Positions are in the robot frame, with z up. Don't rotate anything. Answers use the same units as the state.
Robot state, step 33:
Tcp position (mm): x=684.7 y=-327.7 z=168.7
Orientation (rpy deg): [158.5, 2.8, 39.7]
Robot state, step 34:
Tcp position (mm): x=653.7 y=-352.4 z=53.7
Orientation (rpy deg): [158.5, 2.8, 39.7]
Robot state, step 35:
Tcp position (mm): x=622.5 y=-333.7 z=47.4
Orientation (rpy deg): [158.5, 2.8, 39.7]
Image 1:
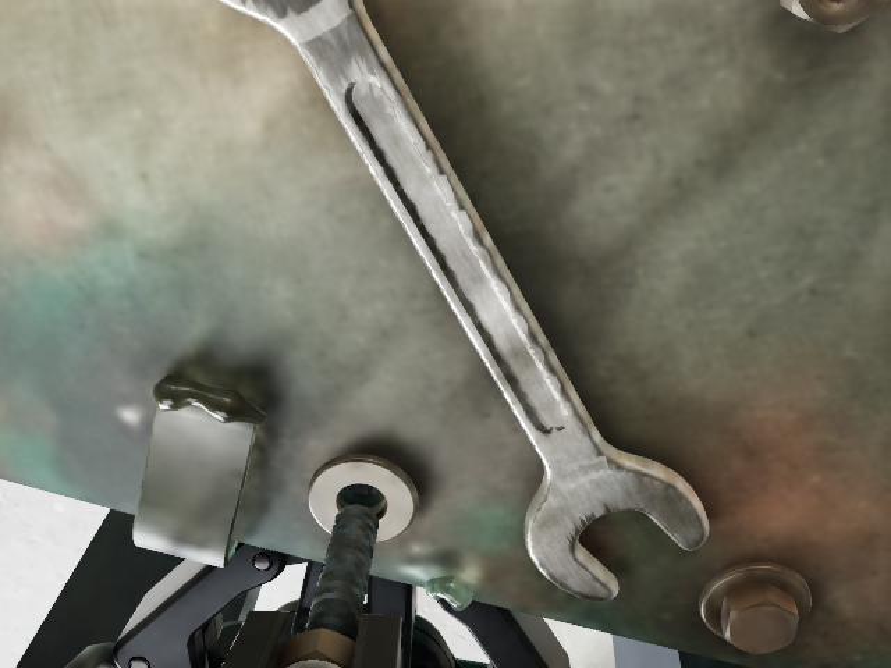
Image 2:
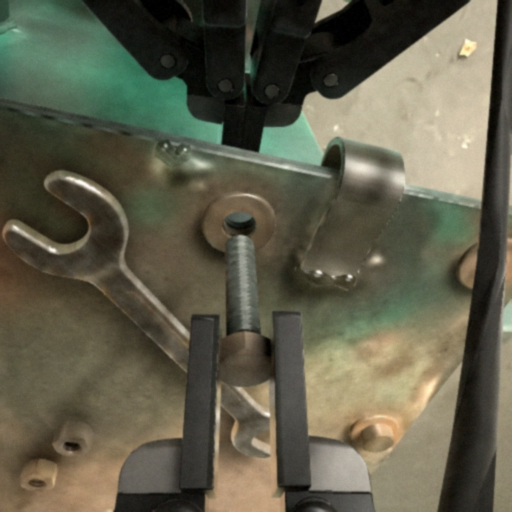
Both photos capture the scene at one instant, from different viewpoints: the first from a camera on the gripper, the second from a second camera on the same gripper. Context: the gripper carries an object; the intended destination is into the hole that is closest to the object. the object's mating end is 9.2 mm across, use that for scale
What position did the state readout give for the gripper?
x=622.5 y=-333.7 z=47.4
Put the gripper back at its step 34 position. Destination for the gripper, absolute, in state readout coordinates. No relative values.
x=653.7 y=-352.4 z=53.7
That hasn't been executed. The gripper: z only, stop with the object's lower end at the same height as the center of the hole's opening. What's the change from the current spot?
x=0.0 y=0.0 z=-7.5
